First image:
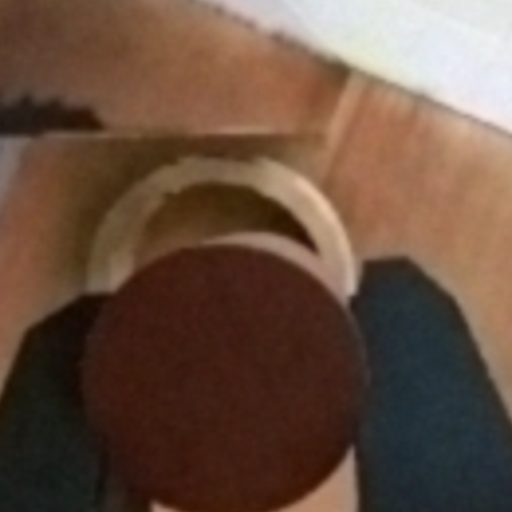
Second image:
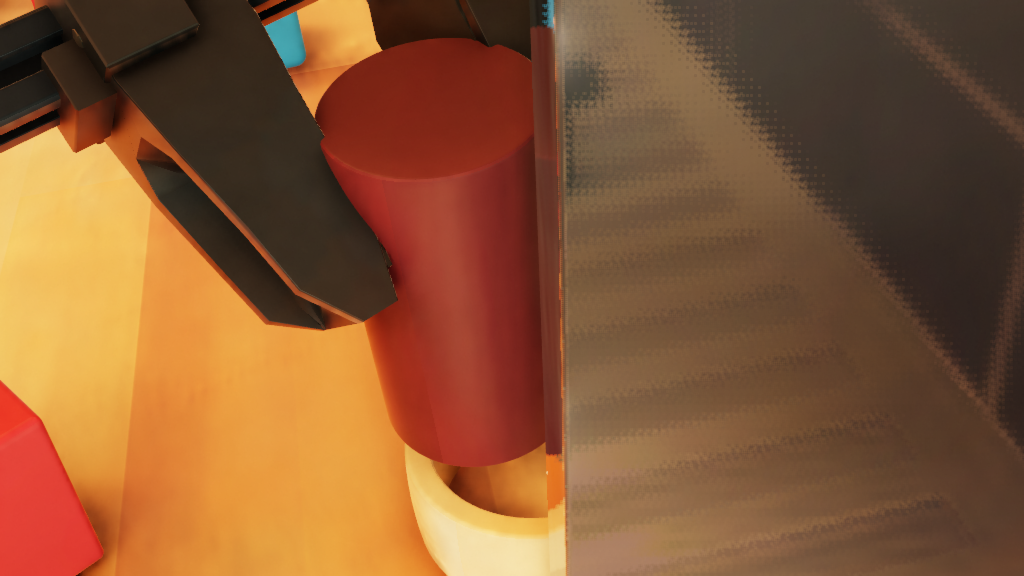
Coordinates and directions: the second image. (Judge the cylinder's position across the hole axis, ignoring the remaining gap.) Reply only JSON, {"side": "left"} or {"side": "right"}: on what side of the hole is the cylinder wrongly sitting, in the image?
{"side": "left"}
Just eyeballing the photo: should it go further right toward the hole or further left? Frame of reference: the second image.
It should go further right.
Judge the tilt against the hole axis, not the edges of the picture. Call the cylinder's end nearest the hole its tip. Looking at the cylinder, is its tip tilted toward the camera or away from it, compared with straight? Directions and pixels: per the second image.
away
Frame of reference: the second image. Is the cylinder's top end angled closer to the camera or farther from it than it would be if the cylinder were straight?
It's angled closer to the camera.
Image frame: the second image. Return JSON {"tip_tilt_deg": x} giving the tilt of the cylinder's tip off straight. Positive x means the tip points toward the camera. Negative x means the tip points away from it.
{"tip_tilt_deg": -6}
